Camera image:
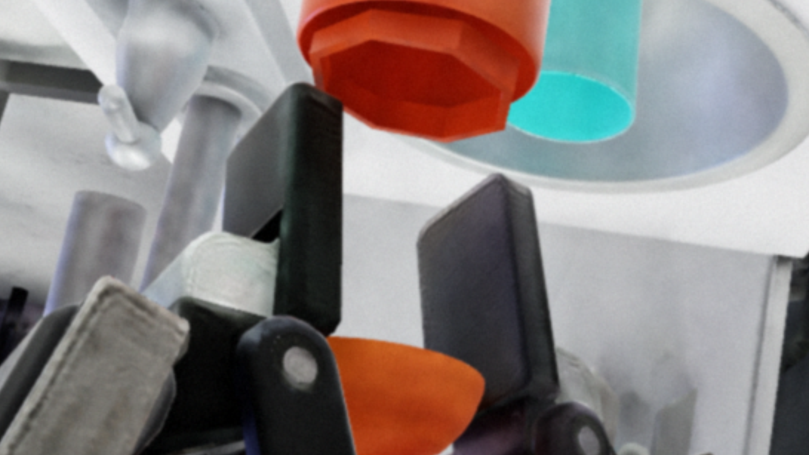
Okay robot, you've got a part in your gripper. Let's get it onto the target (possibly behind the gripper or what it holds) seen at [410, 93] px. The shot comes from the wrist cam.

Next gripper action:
Swing the part's tail end 5° left and 6° away from the camera, pivoting on its leading end. Shift the part 13 mm towards the camera. Then guide it straight on.
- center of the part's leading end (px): (361, 371)
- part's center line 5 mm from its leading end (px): (357, 405)
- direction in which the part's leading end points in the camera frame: [0.11, -0.95, 0.31]
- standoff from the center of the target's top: 37 mm
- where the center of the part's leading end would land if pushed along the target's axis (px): (413, 133)
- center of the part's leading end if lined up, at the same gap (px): (353, 352)
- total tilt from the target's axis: 8°
